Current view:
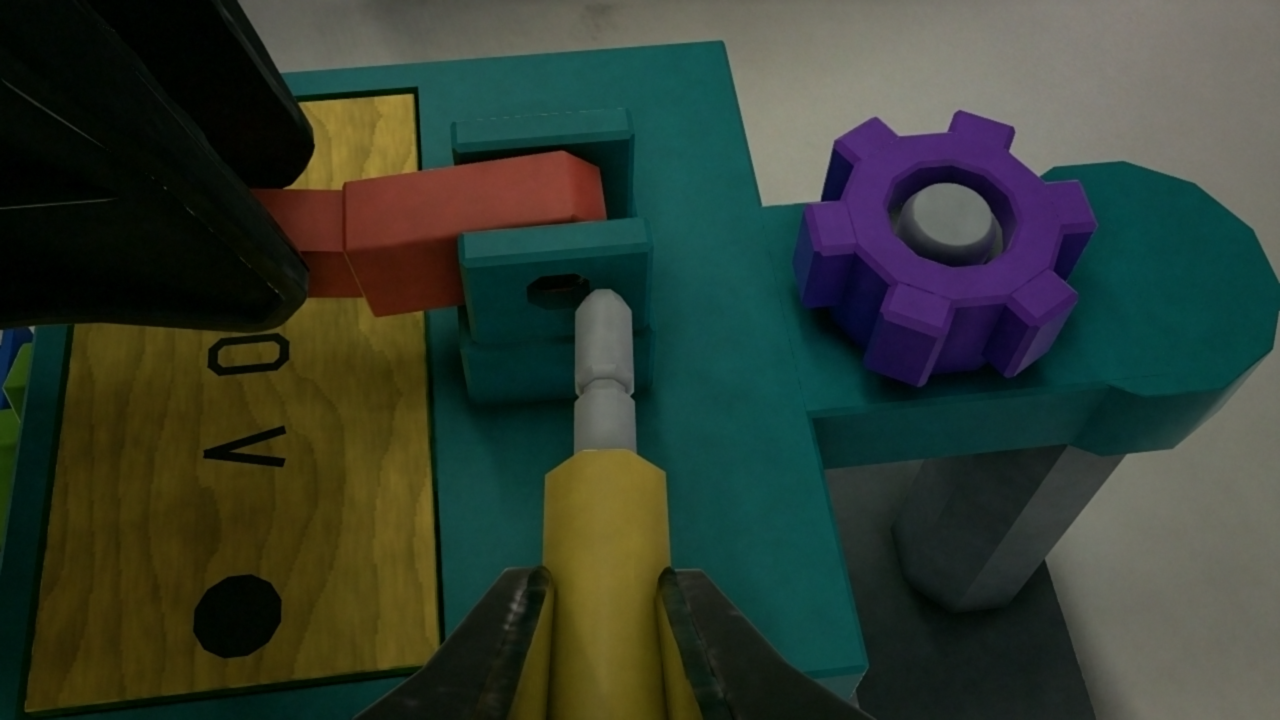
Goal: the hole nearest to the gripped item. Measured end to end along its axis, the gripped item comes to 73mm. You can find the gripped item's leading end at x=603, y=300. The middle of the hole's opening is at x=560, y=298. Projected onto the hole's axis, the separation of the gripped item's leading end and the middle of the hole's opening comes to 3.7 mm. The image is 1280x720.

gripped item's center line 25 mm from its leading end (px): x=605, y=430
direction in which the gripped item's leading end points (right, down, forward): [-0.03, -0.72, 0.69]
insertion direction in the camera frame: [-0.11, -0.85, 0.52]
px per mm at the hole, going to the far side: 3.8
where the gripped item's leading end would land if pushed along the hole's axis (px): x=600, y=280
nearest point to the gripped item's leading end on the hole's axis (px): x=562, y=318
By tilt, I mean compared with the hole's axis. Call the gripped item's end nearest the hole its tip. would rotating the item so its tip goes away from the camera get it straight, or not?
no
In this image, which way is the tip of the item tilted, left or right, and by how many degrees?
Right, 4 degrees
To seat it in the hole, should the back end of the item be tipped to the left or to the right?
right
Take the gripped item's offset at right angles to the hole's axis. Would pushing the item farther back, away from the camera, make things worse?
No
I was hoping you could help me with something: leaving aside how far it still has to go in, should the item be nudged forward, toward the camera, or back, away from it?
back
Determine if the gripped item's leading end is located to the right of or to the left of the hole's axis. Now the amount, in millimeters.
right, 6.3 mm
